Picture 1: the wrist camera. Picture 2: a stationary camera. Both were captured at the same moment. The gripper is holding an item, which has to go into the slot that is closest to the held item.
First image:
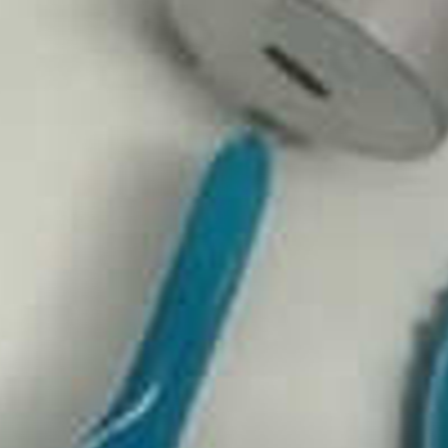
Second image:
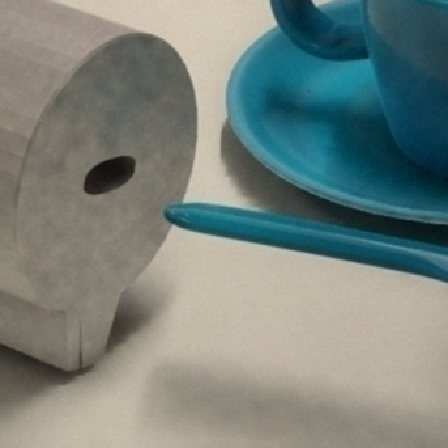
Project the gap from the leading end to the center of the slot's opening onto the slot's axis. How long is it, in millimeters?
12 mm

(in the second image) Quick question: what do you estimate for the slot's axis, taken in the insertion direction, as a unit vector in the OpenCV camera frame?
[-0.79, -0.29, 0.54]

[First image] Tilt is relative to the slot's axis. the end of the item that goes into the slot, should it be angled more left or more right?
right

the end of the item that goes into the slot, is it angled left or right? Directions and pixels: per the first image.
left

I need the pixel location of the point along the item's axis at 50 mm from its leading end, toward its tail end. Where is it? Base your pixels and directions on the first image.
[151, 414]

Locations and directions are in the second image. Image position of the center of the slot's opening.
[109, 175]

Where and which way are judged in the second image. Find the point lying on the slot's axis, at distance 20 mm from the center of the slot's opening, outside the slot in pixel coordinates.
[198, 208]

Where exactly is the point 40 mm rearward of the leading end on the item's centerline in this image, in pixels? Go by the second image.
[377, 250]

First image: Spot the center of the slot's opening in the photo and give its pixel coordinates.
[295, 72]

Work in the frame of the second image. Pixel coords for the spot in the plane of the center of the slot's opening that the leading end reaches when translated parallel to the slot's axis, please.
[113, 190]

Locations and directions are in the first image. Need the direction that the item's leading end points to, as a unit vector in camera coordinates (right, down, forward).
[0.38, -0.91, 0.18]

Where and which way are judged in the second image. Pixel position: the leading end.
[167, 211]

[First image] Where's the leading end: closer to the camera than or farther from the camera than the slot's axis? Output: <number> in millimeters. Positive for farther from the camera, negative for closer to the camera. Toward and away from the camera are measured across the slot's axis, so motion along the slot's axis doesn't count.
4

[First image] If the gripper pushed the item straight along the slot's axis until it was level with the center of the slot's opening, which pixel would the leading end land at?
[293, 80]

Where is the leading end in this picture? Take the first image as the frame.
[254, 136]
